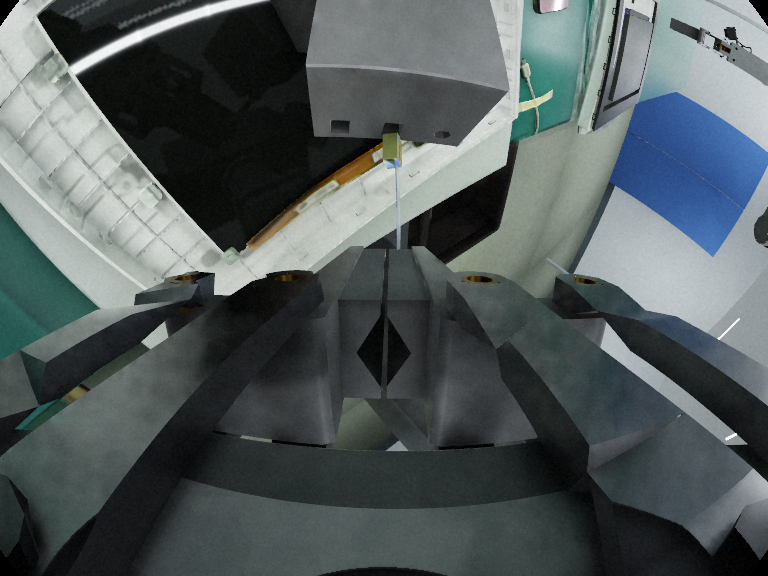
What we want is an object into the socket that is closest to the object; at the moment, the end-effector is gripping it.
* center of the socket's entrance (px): [392, 129]
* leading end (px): [392, 137]
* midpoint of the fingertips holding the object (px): [387, 280]
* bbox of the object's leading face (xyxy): [382, 131, 401, 144]
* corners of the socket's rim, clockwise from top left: [384, 122], [404, 124], [398, 136], [380, 134]
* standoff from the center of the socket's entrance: 0.6 mm
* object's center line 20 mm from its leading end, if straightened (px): [392, 186]
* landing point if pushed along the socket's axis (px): [392, 136]
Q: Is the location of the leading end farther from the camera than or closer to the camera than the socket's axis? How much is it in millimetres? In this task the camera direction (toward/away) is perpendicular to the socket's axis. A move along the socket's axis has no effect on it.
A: 5.9 mm farther
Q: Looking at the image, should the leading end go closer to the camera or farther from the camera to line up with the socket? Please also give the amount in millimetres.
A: 5.9 mm closer
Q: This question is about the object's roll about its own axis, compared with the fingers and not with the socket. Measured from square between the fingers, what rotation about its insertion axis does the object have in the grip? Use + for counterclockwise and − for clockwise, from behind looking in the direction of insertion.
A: 13°
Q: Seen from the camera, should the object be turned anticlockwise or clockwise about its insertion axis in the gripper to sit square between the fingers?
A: Clockwise
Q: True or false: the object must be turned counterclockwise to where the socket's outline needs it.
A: False
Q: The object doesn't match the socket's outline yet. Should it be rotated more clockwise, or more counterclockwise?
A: It should be rotated more clockwise.
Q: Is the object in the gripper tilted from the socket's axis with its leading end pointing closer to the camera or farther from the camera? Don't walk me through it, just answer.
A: farther
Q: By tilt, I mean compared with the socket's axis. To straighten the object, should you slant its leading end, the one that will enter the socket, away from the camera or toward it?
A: toward
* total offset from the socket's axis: 5.9 mm
